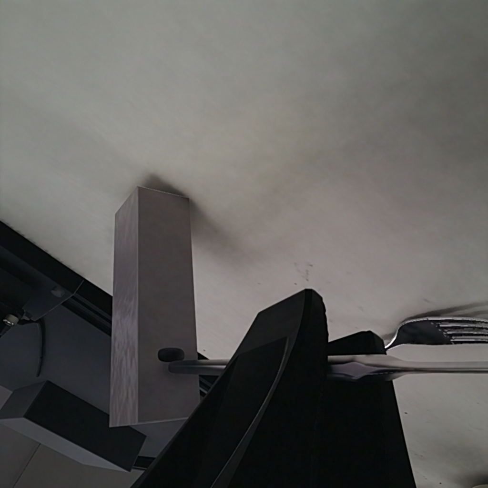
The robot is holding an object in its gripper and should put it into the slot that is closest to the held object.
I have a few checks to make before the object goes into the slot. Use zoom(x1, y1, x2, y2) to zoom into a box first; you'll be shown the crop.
zoom(120, 320, 230, 430)
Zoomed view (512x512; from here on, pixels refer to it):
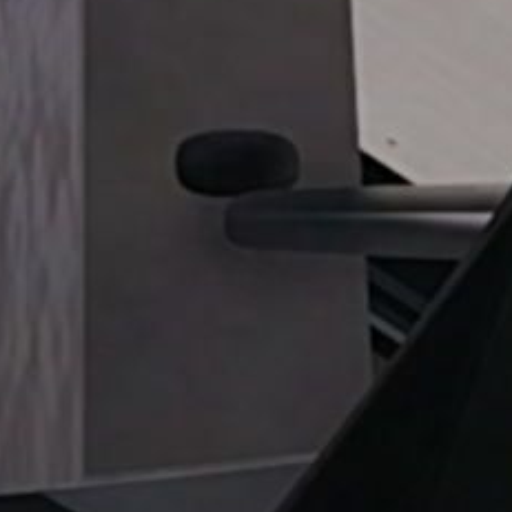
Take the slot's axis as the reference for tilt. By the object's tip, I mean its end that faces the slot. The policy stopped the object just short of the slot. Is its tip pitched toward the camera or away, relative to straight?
Its tip is pitched away from the camera.
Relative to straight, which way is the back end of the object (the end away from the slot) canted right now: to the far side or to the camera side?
Camera side
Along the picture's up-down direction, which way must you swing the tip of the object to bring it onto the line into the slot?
Downward
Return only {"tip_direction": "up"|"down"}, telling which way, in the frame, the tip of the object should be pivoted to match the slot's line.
{"tip_direction": "down"}
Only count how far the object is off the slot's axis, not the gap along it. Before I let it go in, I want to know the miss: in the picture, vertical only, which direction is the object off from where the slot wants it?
Down
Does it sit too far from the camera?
No.
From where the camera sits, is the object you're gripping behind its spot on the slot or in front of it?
In front
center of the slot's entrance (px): (238, 163)
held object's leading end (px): (269, 219)
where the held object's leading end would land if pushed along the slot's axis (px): (249, 226)
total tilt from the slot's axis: 11°
